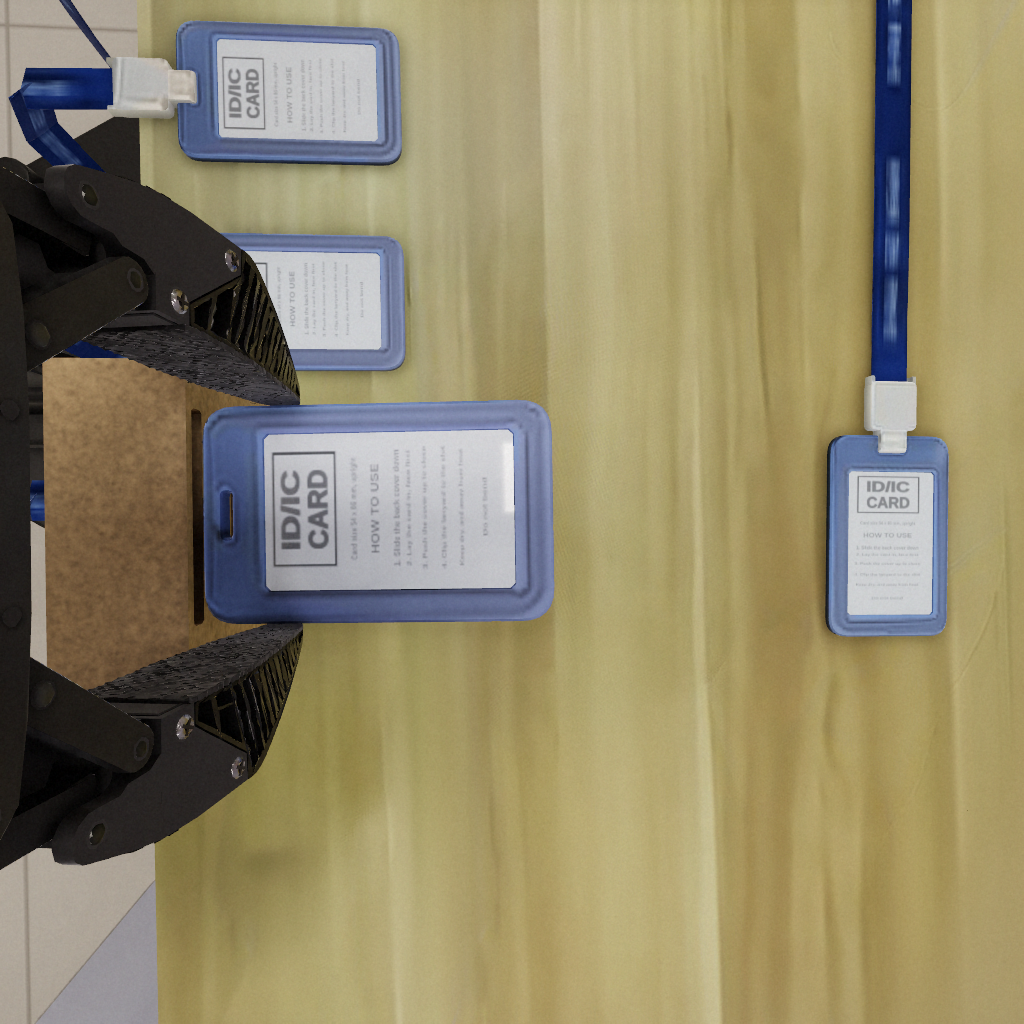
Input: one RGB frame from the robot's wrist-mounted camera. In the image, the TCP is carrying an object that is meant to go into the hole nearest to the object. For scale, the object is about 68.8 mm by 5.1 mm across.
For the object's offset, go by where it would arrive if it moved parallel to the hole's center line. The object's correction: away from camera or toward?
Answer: Away from the camera.

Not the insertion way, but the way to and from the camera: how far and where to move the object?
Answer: 7.4 mm farther from the camera

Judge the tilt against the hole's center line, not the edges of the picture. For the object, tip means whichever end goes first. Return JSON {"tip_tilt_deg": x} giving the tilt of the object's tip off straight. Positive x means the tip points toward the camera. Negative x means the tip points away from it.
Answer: {"tip_tilt_deg": -6.6}

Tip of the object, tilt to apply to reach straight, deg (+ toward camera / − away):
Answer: 6.6°

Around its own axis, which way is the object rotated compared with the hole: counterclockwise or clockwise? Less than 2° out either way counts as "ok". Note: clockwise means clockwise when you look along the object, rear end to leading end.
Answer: ok

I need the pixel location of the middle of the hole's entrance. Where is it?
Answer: (197, 517)

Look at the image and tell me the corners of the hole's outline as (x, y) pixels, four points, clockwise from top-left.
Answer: (191, 407), (201, 411), (204, 622), (194, 626)

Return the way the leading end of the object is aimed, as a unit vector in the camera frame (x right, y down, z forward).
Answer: [-1.00, 0.02, 0.04]

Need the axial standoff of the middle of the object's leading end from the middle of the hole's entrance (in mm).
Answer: 5.7 mm

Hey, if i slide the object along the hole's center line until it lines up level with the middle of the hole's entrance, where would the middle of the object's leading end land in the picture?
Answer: (187, 515)

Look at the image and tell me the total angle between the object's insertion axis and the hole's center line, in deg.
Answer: 6.6°
